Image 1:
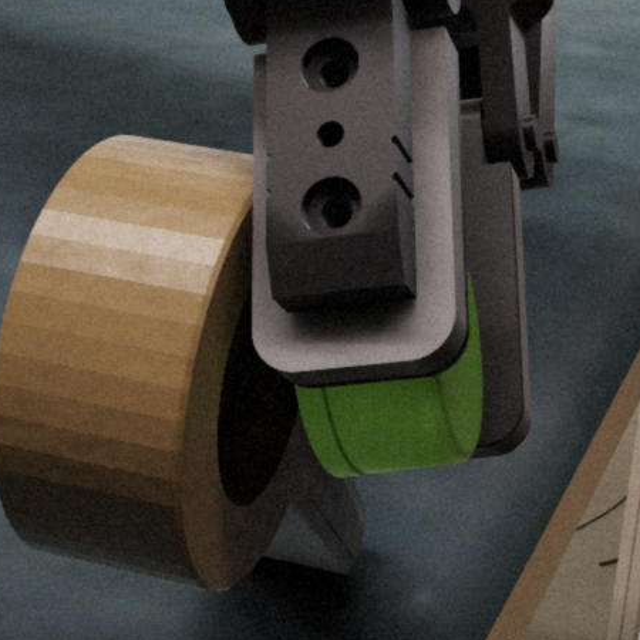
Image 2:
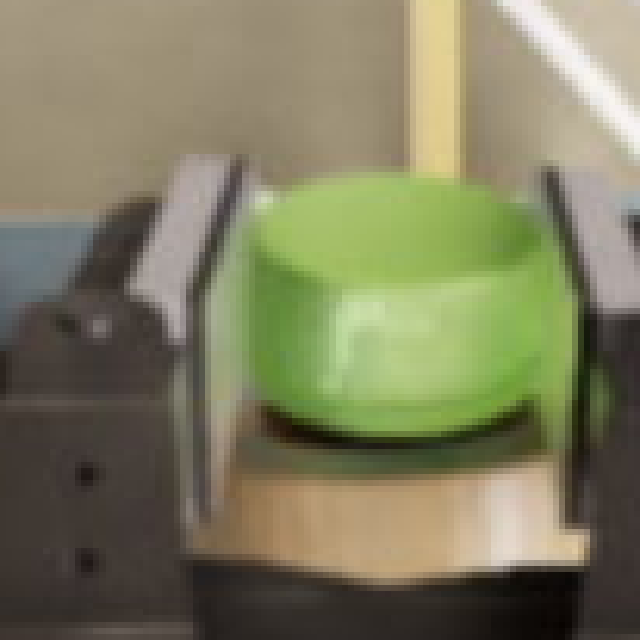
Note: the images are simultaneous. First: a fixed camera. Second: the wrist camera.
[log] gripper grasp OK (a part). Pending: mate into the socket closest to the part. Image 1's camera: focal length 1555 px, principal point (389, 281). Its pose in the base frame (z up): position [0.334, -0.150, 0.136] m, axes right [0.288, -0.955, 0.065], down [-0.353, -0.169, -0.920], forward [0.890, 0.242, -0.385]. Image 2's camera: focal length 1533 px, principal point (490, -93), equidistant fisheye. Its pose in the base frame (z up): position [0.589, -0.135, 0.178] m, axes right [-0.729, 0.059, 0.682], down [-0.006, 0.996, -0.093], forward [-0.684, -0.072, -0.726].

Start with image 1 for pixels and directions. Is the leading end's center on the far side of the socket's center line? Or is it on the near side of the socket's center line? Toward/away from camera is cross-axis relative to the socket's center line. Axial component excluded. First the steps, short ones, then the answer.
Image 1: leading end at (327, 349), socket at (267, 377)
Image 2: leading end at (393, 362), socket at (396, 409)
Let g be the gap along the axis, d the offset away from image 1's camera, and s the offset downward in image 1
s ≈ -4.6 mm
In image 1 it looks 6.3 mm out along the axis: 0.95 g + 0.31 d = 6.3
In image 2 it looks 0.1 mm across the axis (right is positive): -0.98 d - 0.2 s = 0.1
Solving: g = 6.4 mm, d = 0.8 mm
=> Far side

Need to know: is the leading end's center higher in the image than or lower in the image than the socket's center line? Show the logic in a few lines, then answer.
Leading end at (327, 349), socket at (267, 377)
Gap along the axis ≈ 6.3 mm
Pushed straight in, it lands at (277, 339)
Its miss has a component of 38.8 px toward the top of the picture
Scale that way ≈ 8.44 px/mm
Offset = 38.8 / 8.44 = 4.6 mm
=> Higher
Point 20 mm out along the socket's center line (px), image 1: (430, 409)
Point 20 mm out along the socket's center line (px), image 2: (383, 227)
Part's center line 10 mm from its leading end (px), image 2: (395, 276)
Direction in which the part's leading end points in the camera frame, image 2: [-0.04, 0.98, 0.19]
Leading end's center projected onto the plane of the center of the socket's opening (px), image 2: (397, 420)

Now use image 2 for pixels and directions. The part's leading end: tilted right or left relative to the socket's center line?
Left

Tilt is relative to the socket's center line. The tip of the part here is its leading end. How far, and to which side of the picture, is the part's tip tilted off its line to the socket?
4° to the left
